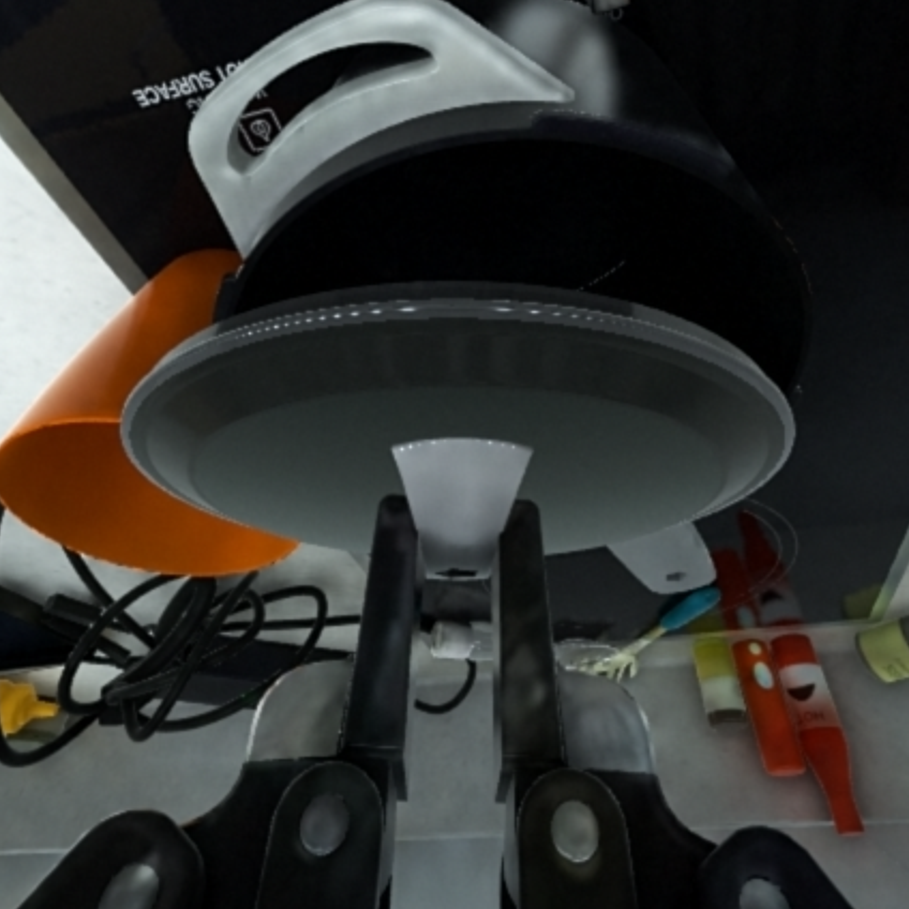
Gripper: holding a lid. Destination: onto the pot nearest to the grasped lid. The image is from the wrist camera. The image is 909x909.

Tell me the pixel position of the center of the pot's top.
(512, 391)
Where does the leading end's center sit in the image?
(459, 456)
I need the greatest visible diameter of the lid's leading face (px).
637
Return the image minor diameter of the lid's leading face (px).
251
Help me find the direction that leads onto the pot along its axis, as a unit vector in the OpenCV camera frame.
[0.00, -0.70, 0.71]
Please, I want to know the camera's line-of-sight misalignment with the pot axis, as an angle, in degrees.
50
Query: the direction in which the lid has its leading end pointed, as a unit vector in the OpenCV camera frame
[0.00, -0.85, 0.53]
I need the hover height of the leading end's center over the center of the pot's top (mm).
15
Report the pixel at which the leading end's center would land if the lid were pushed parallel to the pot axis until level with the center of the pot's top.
(460, 394)
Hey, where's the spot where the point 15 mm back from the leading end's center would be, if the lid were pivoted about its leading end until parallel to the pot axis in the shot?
(458, 530)
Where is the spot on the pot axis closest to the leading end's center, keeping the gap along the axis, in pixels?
(516, 454)
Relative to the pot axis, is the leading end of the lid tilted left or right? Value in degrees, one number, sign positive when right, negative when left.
0
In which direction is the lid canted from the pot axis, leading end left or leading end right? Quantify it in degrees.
0°
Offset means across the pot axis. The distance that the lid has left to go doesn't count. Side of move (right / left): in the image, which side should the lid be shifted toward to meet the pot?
Right
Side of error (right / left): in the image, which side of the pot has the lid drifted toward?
Left
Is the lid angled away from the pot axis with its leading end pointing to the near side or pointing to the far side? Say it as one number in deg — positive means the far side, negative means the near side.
-13
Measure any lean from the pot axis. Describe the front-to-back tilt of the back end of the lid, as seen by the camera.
Leaning away from the camera
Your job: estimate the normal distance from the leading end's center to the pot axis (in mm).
11
